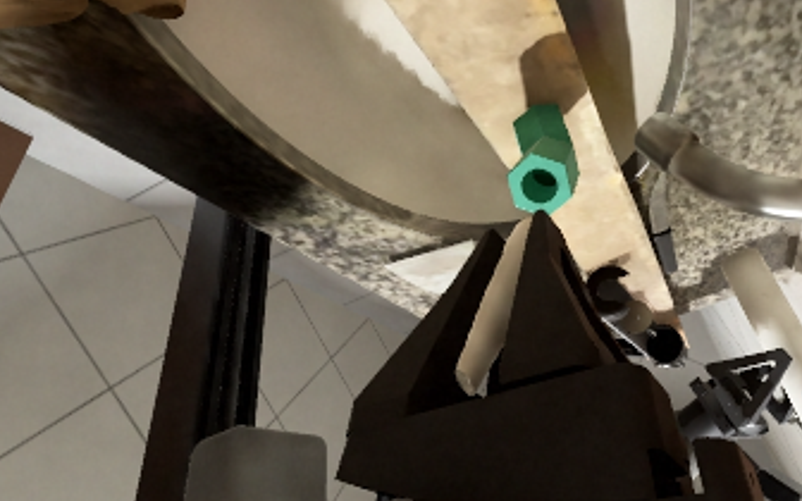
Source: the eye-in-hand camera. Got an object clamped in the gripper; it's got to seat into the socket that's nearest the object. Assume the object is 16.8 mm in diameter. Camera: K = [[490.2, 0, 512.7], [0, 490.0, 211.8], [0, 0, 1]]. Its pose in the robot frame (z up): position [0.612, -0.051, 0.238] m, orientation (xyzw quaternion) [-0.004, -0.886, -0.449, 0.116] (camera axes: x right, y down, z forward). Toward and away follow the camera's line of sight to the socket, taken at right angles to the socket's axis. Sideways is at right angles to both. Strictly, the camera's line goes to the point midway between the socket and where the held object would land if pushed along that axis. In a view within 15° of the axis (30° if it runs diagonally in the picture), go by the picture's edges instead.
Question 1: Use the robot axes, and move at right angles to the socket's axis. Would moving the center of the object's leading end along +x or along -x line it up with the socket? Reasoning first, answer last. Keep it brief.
Move right ≈ -8.3 mm, along [-0.82, 0.14, 0.56]
Move to the far side ≈ 6.6 mm, along [0.38, 0.86, 0.34]
x: -8.3 × -0.82 + 6.6 × 0.38 = 9.3 mm
Answer: +x

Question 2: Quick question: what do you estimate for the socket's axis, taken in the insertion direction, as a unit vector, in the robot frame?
[-0.43, 0.49, -0.76]

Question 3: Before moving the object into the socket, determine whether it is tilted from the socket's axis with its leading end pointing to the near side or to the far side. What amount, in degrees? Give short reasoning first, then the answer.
If it were straight, the object would be seen about 26° from end-on
It's seen about 26° from end-on
Its tail end leans 26 - 26 = 0°
Answer: 0°

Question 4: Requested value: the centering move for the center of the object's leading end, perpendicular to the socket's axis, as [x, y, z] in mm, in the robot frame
[9.3, 4.5, -2.4]

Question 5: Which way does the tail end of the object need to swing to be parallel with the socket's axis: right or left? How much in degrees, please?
right, 1°

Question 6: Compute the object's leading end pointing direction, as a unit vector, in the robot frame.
[-0.45, 0.50, -0.74]

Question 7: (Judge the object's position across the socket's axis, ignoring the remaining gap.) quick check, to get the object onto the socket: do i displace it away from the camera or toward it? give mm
away from the camera, 6.6 mm

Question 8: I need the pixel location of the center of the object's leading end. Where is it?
[535, 238]

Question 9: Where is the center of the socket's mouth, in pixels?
[539, 186]

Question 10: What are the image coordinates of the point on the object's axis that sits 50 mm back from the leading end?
[500, 309]

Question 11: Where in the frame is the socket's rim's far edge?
[531, 201]

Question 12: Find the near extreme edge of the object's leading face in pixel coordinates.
[544, 220]

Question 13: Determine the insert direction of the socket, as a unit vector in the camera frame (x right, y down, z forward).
[0.22, -0.36, 0.91]

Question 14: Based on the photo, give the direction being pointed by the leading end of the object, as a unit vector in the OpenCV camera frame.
[0.23, -0.34, 0.91]

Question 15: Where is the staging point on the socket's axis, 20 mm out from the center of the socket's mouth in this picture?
[532, 199]

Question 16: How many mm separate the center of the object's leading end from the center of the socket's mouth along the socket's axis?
Can't tell exactly at this size: about 55 to 81 mm. A closer look would help.

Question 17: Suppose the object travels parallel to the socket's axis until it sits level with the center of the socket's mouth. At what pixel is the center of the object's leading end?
[559, 182]
